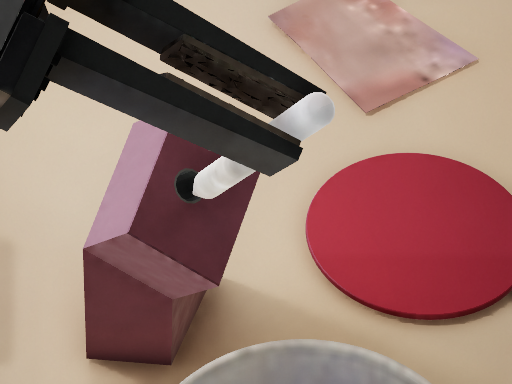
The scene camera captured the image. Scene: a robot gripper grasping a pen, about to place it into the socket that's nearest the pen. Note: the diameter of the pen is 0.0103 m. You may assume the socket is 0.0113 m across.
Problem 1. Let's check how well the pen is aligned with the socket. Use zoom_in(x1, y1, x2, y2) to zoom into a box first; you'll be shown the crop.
zoom_in(130, 150, 260, 280)
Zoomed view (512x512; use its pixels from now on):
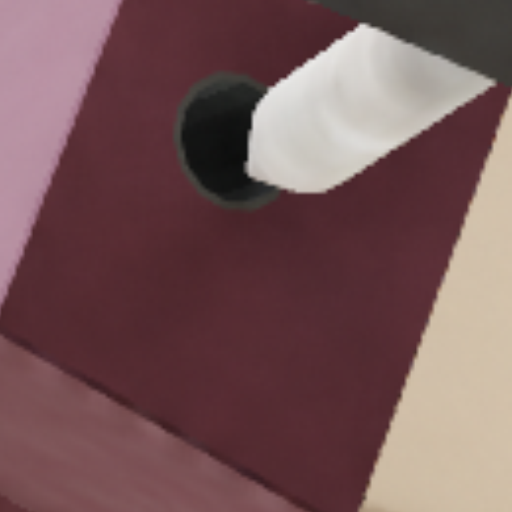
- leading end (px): (254, 171)
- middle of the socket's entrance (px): (235, 141)
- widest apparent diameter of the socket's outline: 124 px
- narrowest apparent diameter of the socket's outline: 103 px
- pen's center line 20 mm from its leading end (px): (316, 129)
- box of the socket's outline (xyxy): [181, 80, 287, 202]
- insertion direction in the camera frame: [-0.54, 0.19, 0.82]
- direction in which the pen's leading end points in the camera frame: [-0.30, 0.19, 0.93]
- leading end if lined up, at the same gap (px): (240, 139)
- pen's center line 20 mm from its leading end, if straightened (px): (371, 127)
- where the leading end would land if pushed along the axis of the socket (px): (249, 173)
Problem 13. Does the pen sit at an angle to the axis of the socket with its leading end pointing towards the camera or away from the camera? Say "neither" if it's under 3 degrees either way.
away
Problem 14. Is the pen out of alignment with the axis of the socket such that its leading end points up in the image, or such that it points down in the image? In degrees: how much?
5 degrees down
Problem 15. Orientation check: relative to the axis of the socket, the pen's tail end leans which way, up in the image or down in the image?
up
